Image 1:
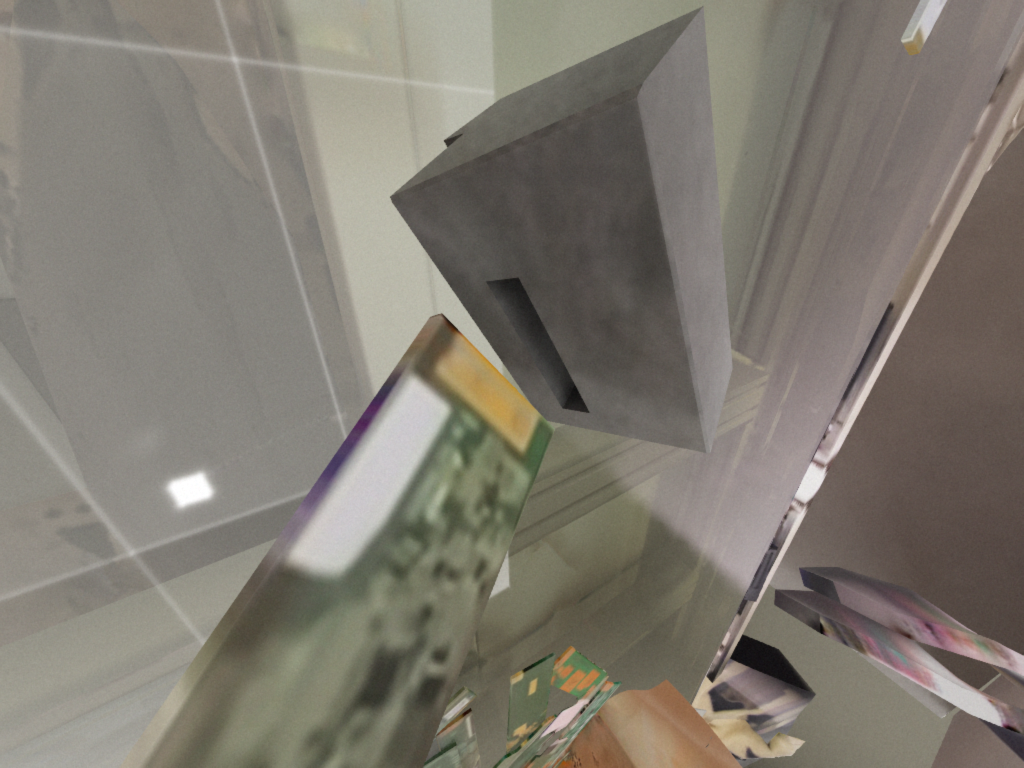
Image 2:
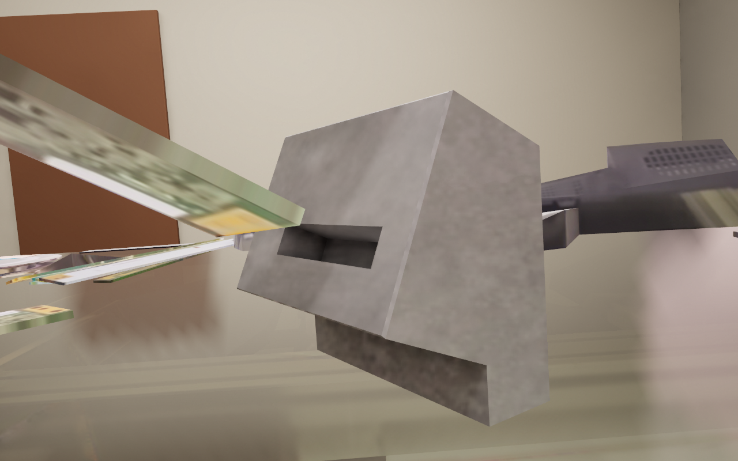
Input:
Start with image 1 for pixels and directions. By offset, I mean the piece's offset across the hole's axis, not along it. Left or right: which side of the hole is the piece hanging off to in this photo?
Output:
left

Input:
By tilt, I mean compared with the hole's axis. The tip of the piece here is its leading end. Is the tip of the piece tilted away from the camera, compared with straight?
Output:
Yes

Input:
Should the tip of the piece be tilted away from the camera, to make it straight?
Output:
No

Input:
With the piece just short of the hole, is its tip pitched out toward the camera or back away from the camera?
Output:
Back away from the camera

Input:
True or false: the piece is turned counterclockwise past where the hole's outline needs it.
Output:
True

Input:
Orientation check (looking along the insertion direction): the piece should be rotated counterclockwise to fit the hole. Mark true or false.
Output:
False

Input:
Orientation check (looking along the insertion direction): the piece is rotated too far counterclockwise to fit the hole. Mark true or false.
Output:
True

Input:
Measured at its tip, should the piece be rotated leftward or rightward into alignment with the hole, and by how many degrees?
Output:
Rightward, 5.1°

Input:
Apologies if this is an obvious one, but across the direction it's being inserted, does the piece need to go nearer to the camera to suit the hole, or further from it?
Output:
further
